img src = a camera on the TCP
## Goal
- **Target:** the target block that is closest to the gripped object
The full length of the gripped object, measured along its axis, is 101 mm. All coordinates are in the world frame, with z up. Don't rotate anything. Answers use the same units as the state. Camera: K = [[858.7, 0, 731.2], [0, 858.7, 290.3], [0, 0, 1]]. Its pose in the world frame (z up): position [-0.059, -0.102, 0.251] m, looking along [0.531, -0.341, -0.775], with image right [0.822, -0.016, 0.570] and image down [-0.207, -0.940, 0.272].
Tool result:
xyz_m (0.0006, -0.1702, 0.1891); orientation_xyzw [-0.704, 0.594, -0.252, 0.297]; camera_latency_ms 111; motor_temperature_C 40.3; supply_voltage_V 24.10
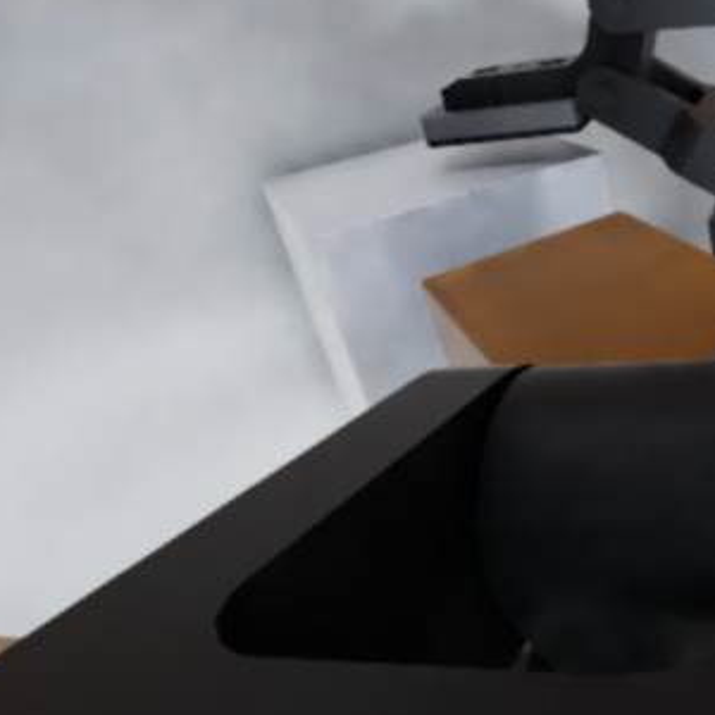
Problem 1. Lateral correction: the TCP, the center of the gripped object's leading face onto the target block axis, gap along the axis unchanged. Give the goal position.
(0.0049, -0.1750, 0.1891)
